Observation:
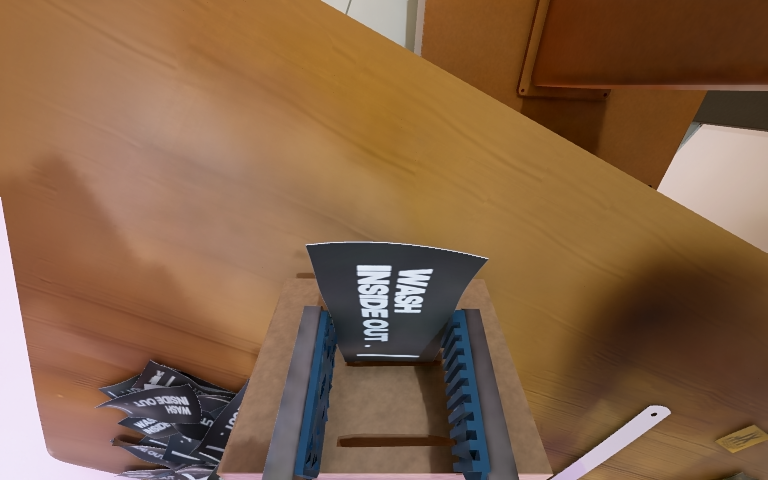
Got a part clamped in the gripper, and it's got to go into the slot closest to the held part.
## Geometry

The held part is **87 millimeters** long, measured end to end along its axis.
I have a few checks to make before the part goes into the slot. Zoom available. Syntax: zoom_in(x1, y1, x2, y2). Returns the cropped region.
zoom_in(270, 130, 550, 410)
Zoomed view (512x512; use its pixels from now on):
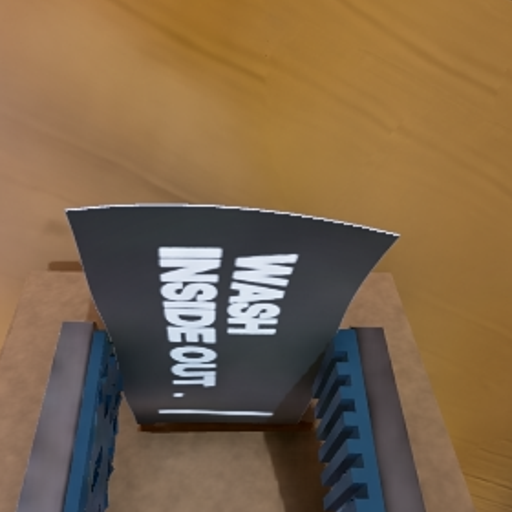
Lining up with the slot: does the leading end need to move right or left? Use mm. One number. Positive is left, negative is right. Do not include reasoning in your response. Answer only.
-2.3
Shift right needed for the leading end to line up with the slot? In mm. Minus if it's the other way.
2.3
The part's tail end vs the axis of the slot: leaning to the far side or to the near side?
Near side
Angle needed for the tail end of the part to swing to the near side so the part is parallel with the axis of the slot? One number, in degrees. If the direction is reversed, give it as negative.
-12
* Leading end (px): [217, 422]
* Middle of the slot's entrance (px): [226, 423]
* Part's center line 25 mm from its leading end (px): [219, 388]
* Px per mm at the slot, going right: 4.0
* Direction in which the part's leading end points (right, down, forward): [0.00, 0.62, 0.79]
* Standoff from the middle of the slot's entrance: 0.3 mm
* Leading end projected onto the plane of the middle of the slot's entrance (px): [217, 423]
